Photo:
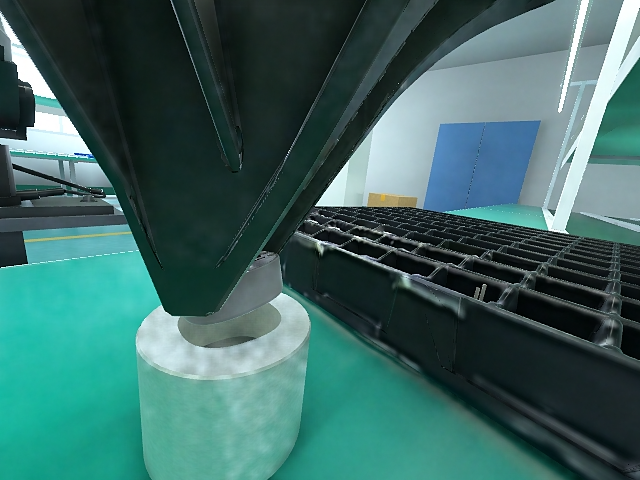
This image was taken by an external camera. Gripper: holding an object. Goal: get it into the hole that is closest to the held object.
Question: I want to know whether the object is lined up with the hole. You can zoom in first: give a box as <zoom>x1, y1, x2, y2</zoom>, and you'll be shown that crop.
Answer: <zoom>130, 240, 330, 440</zoom>
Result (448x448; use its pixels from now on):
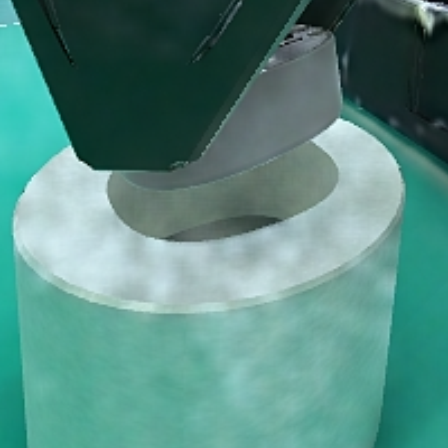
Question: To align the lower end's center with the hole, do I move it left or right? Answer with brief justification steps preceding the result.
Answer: Lower end at (236, 137), hole at (229, 174)
Gap along the axis ≈ 7.4 mm
Pushed straight in, it lands at (234, 190)
Its miss has a component of 6.4 px right
Scale that way ≈ 8.11 px/mm
Offset = 6.4 / 8.11 = 0.8 mm
Answer: Left
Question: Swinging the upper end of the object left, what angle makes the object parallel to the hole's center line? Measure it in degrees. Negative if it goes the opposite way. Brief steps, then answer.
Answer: Lower end at (236, 137)
10 mm back along its center line: (217, 60)
If it were straight, that would be at (239, 61)
The difference has a component of 21.6 px left
At about 8.75 px/mm, that's 21.6 / 8.75 = 2.5 mm
Its upper end leans asin(2.5 / 10) = 14° that way, so its lower end points right
Answer: -14
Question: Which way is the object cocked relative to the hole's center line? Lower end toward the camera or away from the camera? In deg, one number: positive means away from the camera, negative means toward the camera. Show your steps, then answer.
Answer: If it were straight, the object would be seen about 62° from end-on
It's seen about 70° from end-on
Its upper end leans 70 - 62 = 8° away from the camera, so its lower end points toward the camera
Answer: -8
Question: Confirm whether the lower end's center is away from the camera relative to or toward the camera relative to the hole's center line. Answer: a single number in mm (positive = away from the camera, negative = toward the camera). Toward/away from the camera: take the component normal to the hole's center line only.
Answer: -3.9
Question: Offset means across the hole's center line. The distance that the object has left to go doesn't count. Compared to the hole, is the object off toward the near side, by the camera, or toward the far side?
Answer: Toward the near side, 3.9 mm.
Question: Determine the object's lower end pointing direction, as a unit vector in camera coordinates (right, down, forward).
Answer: [0.17, 0.97, 0.19]
